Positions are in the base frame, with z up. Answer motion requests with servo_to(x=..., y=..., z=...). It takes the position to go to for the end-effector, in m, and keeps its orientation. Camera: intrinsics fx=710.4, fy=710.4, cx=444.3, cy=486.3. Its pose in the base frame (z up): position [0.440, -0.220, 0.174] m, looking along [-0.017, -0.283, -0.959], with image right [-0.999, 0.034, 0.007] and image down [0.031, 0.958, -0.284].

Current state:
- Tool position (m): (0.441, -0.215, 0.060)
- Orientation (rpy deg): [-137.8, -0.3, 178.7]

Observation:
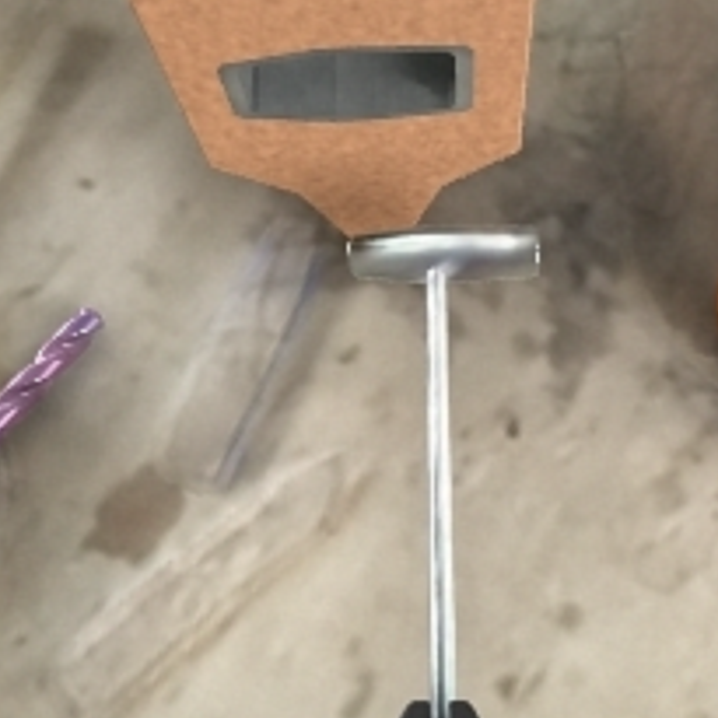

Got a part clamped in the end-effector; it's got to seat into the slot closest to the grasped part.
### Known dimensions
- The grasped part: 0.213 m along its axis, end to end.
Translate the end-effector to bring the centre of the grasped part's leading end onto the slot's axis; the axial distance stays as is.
servo_to(x=0.459, y=-0.215, z=0.074)
